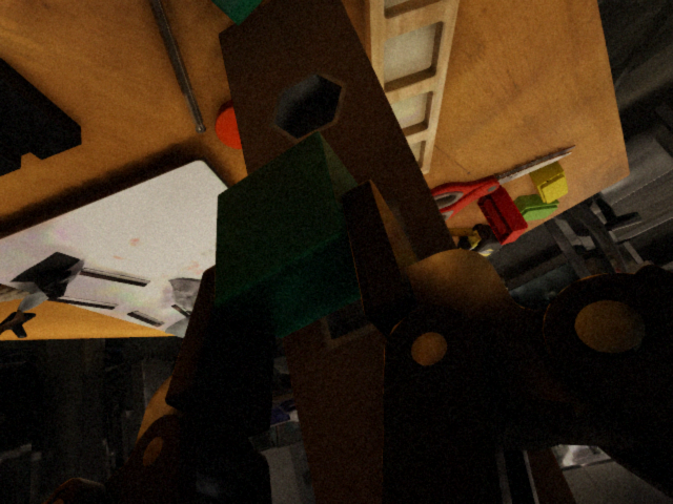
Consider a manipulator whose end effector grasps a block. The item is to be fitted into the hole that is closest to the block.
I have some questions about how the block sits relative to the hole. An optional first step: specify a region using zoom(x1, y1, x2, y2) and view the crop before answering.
zoom(190, 90, 520, 420)
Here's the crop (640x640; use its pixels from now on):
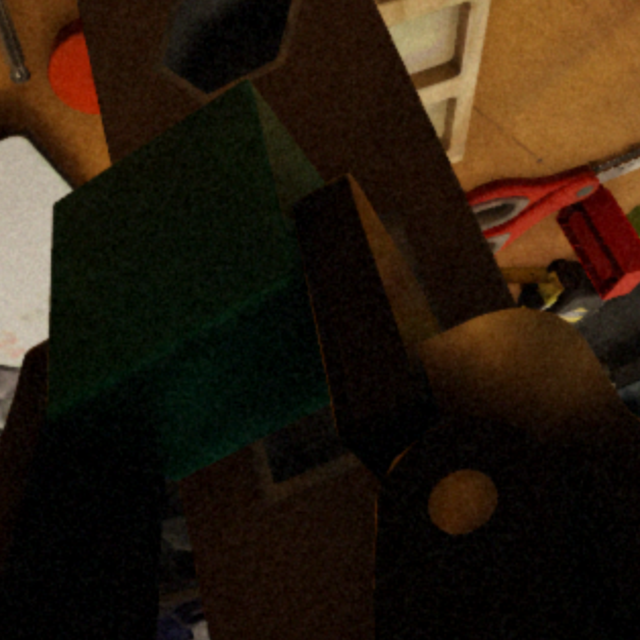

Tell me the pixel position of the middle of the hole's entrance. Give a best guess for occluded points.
[332, 352]

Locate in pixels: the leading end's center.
[257, 329]

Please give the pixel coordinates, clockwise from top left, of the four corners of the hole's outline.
[224, 300], [387, 228], [461, 414], [273, 483]

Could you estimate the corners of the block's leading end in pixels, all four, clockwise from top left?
[158, 284], [332, 190], [393, 389], [175, 482]

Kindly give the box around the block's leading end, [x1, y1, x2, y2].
[158, 190, 393, 482]

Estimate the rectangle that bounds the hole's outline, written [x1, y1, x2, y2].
[224, 228, 461, 483]

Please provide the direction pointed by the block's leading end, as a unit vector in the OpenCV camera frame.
[0.49, 0.45, 0.75]

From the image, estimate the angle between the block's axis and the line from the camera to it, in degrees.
43

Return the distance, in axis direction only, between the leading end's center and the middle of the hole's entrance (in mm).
26

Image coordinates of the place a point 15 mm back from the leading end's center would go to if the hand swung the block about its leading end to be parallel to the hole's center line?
[209, 291]

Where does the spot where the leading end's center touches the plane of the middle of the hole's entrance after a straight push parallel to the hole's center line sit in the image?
[316, 374]

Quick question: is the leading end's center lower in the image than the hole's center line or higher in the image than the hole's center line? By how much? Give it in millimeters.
4 mm lower

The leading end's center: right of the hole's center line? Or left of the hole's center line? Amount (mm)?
3 mm left

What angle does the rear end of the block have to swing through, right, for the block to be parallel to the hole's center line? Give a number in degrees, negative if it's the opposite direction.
9

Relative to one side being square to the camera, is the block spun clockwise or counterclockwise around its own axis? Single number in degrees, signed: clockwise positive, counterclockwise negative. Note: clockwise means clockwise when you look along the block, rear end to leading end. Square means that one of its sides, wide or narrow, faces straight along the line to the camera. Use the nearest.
31

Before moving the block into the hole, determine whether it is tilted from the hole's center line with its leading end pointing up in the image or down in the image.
down

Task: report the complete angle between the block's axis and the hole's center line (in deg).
13

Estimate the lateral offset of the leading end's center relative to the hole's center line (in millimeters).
5
